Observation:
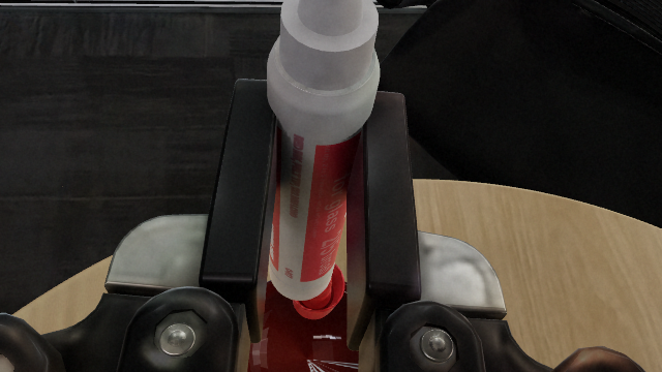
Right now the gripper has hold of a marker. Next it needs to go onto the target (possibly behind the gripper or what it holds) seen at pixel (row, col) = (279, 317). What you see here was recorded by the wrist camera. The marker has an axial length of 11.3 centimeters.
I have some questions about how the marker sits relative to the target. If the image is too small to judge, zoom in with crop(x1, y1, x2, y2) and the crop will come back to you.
crop(220, 220, 340, 340)
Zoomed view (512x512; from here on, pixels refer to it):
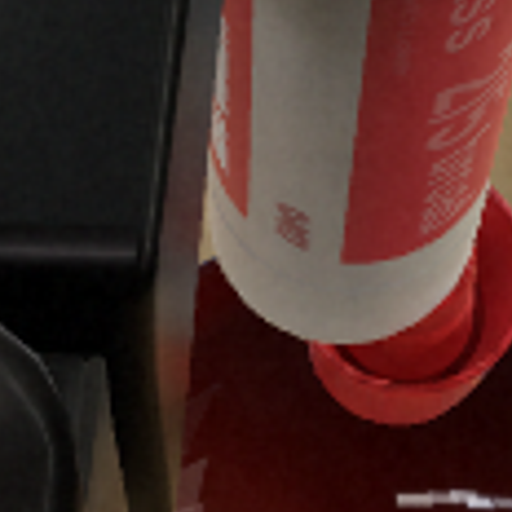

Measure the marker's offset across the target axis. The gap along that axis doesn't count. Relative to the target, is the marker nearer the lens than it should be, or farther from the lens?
Nearer

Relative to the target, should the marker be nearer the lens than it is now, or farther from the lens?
Farther

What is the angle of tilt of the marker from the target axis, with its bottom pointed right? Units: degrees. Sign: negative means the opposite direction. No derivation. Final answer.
-0.2

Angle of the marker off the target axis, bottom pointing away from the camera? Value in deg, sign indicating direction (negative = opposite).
-2.8

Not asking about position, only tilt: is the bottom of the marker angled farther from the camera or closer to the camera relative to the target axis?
Closer

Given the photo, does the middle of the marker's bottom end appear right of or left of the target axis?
Left

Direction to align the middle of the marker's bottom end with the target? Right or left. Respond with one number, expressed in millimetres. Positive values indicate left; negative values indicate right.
-6
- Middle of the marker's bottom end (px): [342, 218]
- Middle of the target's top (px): [416, 252]
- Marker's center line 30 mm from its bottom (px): [362, 42]
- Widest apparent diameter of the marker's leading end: 264 px
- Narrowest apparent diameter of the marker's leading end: 251 px
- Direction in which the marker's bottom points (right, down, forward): [-0.09, 0.47, 0.88]
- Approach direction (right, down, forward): [-0.08, 0.43, 0.90]
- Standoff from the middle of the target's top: 16 mm
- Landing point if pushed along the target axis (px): [337, 278]
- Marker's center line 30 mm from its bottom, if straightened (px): [356, 66]
